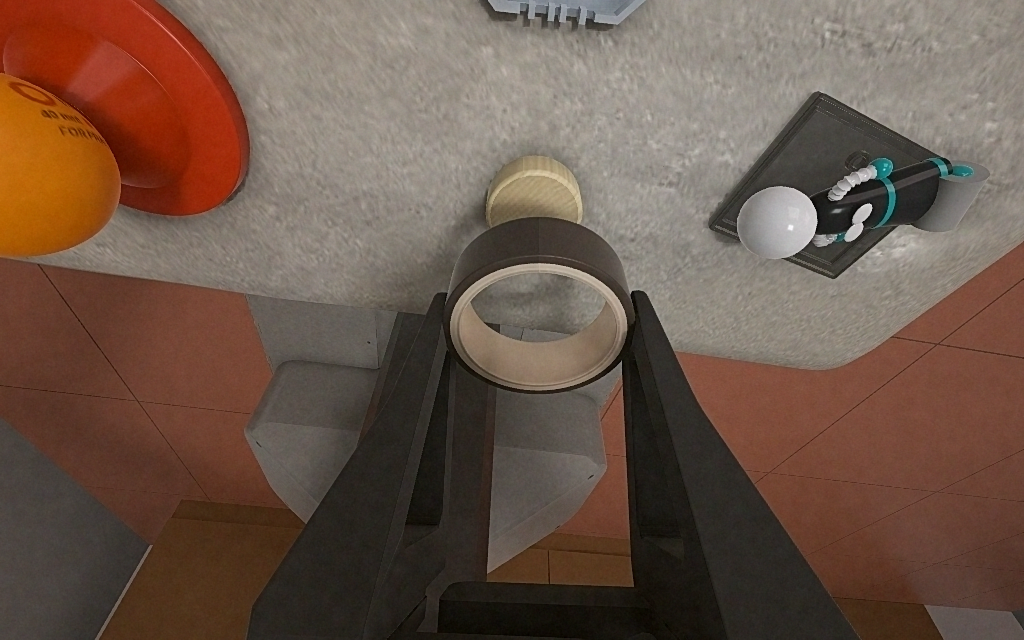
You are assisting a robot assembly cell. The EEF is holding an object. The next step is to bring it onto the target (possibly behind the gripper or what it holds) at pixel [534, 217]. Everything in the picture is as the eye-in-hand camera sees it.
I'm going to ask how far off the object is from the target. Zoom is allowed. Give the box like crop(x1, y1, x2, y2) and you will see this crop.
crop(370, 150, 670, 450)
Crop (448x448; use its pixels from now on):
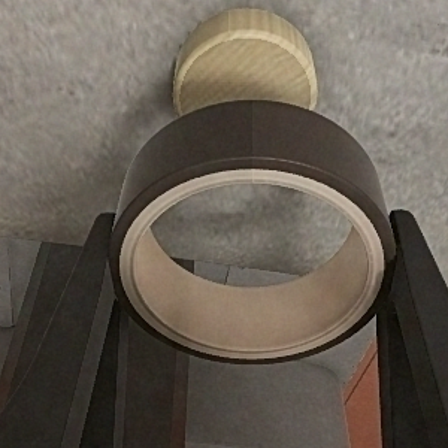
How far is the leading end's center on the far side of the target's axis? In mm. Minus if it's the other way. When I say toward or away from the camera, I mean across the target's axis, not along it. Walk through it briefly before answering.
Leading end at [250, 214], target at [245, 100]
Gap along the axis ≈ 33.6 mm
Pushed straight on, it lands at [246, 117]
Its miss has a component of 17.4 px away from the camera
Scale that way ≈ 3.89 px/mm
Offset = 17.4 / 3.89 = 4.5 mm
=> 4.5
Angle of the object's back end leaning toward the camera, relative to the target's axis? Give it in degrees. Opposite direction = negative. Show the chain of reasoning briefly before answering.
If it were straight, the object would be seen about 41° from end-on
It's seen about 39° from end-on
Its back end leans 41 - 39 = 2° toward the camera, so its leading end points away from the camera
=> 2
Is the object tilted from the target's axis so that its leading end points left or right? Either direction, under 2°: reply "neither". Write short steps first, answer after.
Leading end at [250, 214]
10 mm back along its center line: [250, 249]
If it were straight, that would be at [251, 250]
The difference has a component of 1.2 px left
At about 5.63 px/mm, that's 1.2 / 5.63 = 0.2 mm
Its back end leans asin(0.2 / 10) = 1° that way, so its leading end points right
=> neither
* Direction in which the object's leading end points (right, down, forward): [0.04, -0.68, 0.73]
